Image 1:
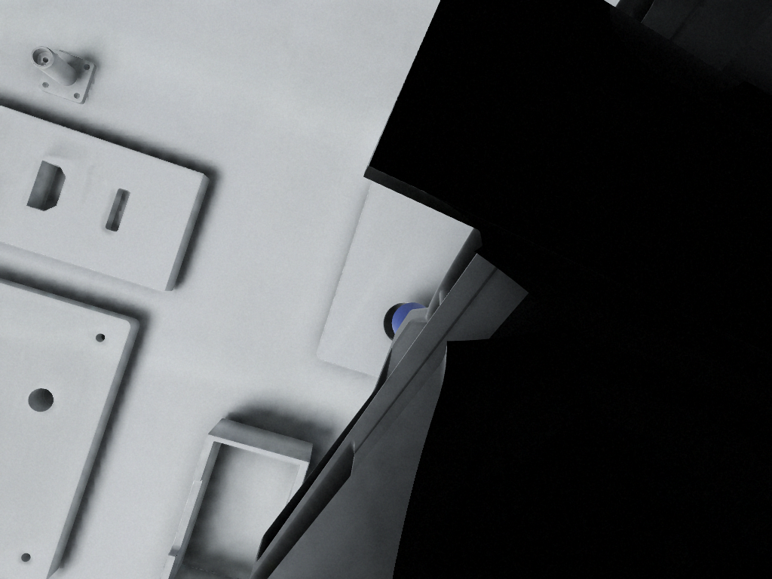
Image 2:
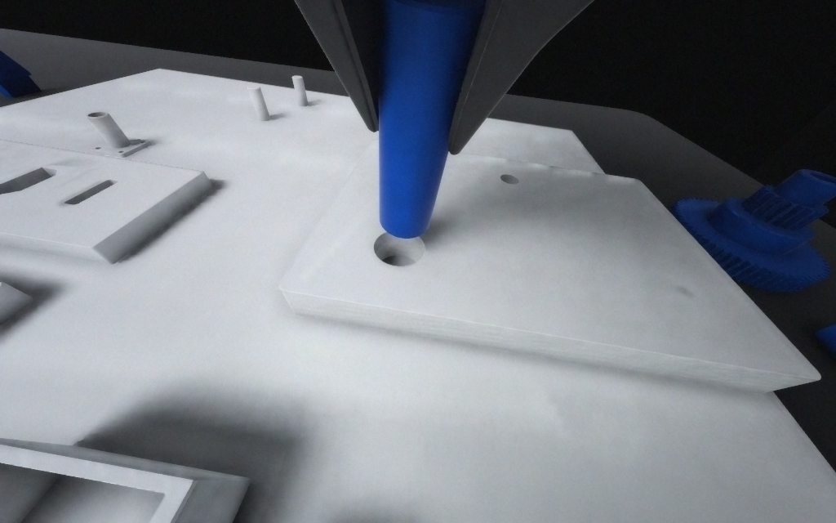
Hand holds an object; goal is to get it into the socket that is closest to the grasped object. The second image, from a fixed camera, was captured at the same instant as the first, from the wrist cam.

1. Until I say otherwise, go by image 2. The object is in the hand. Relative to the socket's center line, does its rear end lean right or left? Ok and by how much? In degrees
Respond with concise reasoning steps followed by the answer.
Leading end at [404, 219]
30 mm back along its center line: [417, 123]
If it were straight, that would be at [411, 111]
The difference has a component of 5.6 px right
At about 4.66 px/mm, that's 5.6 / 4.66 = 1.2 mm
Its rear end leans asin(1.2 / 30) = 2° that way, so its leading end points left
Answer: Right, 2°

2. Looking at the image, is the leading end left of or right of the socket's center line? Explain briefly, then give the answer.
Leading end at [404, 219], socket at [399, 246]
Gap along the axis ≈ 10.6 mm
Pushed straight in, it lands at [403, 243]
Its miss has a component of 3.3 px right
Scale that way ≈ 2.93 px/mm
Offset = 3.3 / 2.93 = 1.1 mm
Answer: Right

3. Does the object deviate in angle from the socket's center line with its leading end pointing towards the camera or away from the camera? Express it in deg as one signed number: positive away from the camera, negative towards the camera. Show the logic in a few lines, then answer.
If it were straight, the object would be seen about 51° from end-on
It's seen about 42° from end-on
Its rear end leans 51 - 42 = 9° towards the camera, so its leading end points away from the camera
Answer: +9

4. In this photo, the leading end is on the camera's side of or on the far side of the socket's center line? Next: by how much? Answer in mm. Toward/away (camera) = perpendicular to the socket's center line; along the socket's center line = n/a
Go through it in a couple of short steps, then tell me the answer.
Leading end at [404, 219], socket at [399, 246]
Gap along the axis ≈ 10.6 mm
Pushed straight in, it lands at [403, 243]
Its miss has a component of 3.2 px away from the camera
Scale that way ≈ 2.06 px/mm
Offset = 3.2 / 2.06 = 1.6 mm
Answer: Far side, 1.6 mm
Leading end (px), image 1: [411, 322]
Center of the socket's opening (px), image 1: [404, 323]
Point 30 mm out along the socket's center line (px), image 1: [417, 330]
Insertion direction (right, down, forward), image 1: [-0.10, -0.01, 0.99]
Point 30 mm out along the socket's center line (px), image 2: [404, 161]
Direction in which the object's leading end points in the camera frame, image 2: [-0.13, 0.53, 0.84]
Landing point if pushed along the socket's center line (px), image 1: [407, 320]
